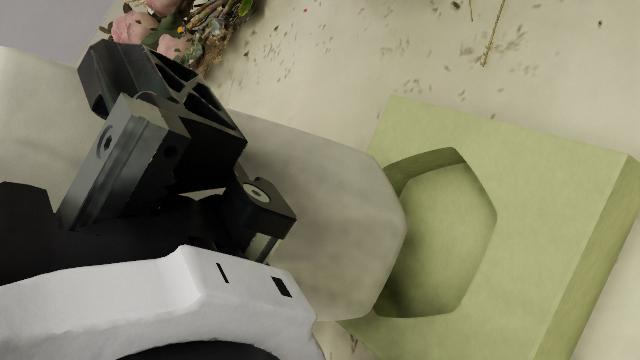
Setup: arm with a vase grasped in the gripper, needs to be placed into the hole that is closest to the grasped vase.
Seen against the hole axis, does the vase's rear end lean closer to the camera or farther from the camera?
closer
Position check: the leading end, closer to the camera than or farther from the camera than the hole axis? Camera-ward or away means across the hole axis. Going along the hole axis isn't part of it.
farther
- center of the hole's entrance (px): (414,231)
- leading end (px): (336,238)
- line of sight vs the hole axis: 41 deg
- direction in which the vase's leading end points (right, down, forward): [0.69, 0.28, 0.67]
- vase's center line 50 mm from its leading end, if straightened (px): (239,207)
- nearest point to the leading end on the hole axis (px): (382,220)
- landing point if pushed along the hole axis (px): (368,248)
